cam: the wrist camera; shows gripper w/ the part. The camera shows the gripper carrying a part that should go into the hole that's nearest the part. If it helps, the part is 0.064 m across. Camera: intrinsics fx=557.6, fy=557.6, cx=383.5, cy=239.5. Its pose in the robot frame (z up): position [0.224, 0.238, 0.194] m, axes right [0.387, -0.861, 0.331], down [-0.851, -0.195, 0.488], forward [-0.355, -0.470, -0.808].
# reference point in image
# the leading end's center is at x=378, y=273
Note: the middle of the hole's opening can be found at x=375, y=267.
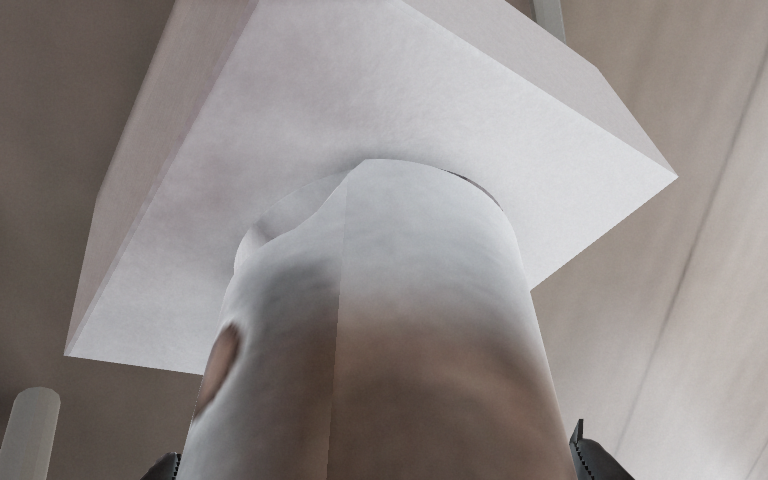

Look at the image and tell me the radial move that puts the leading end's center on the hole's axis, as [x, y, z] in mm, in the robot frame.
[-5.9, -4.0, -2.2]
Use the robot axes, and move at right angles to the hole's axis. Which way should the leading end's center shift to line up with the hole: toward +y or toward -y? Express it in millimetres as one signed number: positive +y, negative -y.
-4.0
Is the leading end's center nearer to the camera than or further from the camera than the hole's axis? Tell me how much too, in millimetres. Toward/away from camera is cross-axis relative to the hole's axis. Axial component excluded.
nearer, 7.4 mm
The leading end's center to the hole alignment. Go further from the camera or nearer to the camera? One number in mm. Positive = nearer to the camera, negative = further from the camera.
-7.4
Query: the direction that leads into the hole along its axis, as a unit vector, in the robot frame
[0.35, 0.00, -0.94]
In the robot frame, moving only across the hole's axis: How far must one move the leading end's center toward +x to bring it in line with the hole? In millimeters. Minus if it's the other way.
-5.9
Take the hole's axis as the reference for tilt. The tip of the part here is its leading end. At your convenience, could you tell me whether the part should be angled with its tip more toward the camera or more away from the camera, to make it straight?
Toward
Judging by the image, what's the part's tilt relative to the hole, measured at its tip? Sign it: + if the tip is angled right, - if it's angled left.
9°
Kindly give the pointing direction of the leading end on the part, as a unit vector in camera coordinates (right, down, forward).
[0.00, -0.69, 0.72]
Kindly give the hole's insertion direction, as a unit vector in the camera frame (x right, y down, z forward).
[-0.18, -0.75, 0.63]
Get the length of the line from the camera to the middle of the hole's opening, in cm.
13.9 cm
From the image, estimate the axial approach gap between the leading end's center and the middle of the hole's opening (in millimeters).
7.2 mm
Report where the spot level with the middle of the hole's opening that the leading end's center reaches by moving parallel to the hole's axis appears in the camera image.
x=373, y=249
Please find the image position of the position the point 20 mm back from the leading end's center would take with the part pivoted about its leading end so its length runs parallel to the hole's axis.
x=394, y=349
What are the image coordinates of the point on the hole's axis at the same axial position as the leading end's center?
x=380, y=291
